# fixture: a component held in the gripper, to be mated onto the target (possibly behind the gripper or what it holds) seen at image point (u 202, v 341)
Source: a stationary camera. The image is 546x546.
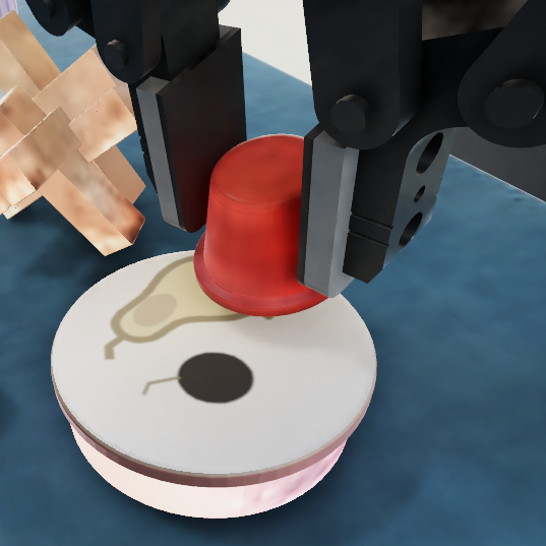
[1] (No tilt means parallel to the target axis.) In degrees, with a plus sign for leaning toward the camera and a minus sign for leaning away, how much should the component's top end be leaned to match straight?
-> -10°
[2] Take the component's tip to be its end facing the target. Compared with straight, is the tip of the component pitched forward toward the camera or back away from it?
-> The tip is pitched back away from the camera.
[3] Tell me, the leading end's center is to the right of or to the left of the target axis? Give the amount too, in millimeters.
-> Right, 13 mm
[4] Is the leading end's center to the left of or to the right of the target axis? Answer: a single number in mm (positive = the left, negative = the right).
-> -13
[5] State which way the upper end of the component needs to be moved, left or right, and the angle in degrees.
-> Right, 6 degrees
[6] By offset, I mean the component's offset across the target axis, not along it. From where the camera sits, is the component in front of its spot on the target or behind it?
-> behind
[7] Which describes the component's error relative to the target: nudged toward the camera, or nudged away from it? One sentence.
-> It's nudged away from the camera.
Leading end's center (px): (269, 259)
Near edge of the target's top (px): (186, 471)
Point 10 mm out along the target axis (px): (202, 309)
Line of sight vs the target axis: 45 deg
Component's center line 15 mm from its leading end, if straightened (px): (276, 202)
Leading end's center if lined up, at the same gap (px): (202, 307)
